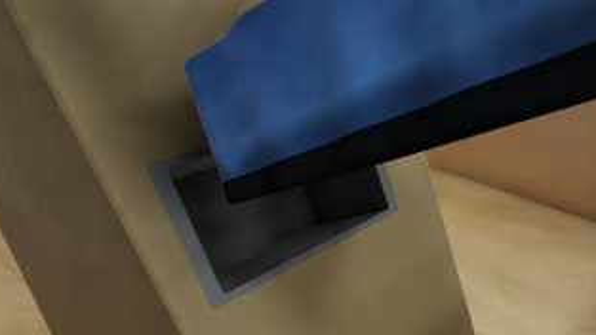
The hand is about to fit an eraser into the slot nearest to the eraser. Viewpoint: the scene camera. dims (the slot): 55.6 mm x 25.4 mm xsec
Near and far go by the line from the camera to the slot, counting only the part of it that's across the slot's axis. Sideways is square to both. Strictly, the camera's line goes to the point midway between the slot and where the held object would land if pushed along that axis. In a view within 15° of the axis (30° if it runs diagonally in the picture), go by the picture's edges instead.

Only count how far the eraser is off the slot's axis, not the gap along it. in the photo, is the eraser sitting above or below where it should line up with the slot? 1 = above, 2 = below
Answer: 1
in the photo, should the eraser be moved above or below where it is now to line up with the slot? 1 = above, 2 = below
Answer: 2
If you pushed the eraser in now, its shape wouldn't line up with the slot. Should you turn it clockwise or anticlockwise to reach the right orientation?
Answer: Turn it anticlockwise.
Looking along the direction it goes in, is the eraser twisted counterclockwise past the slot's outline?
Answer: No.
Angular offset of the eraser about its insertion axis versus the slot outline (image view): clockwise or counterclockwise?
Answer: clockwise
